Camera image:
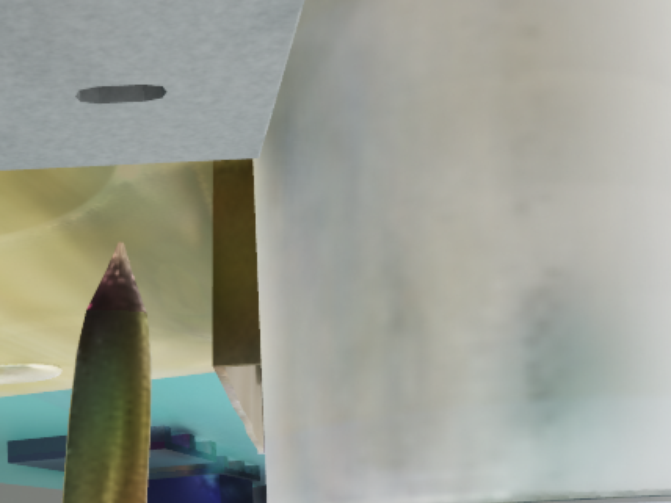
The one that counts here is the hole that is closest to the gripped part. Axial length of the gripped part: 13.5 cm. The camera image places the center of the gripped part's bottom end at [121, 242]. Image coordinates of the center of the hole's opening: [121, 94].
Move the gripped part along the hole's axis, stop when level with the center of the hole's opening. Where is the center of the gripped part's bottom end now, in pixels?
[113, 94]
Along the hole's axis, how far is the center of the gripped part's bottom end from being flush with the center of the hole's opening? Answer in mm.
29.7 mm
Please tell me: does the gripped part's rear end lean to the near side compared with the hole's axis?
Yes
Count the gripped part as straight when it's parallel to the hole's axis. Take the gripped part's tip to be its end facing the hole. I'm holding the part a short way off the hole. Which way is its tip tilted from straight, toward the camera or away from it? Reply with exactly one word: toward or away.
away
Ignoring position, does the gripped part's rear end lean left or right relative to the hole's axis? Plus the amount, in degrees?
6° left
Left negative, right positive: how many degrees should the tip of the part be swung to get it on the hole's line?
-6°
